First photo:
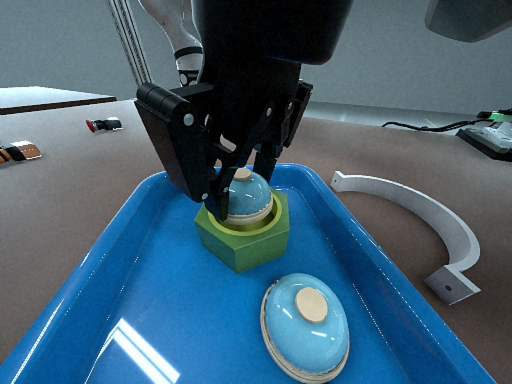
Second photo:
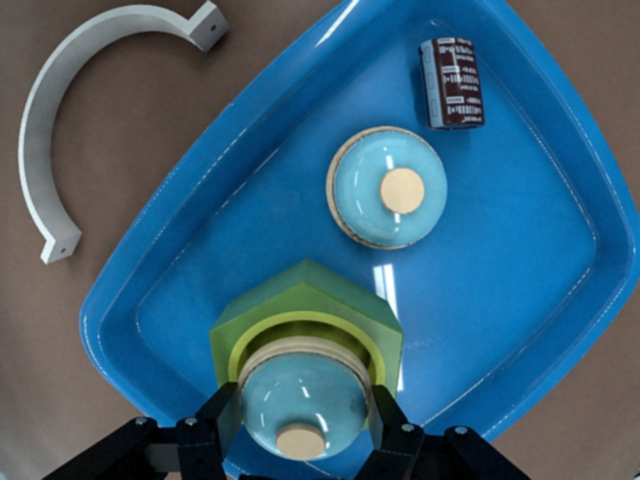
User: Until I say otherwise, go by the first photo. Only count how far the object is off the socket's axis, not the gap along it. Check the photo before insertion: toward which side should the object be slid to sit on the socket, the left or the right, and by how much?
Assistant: The right, 3 mm
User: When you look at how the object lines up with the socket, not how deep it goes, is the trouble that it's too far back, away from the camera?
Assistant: Yes
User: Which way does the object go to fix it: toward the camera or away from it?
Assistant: Toward the camera, 3 mm.
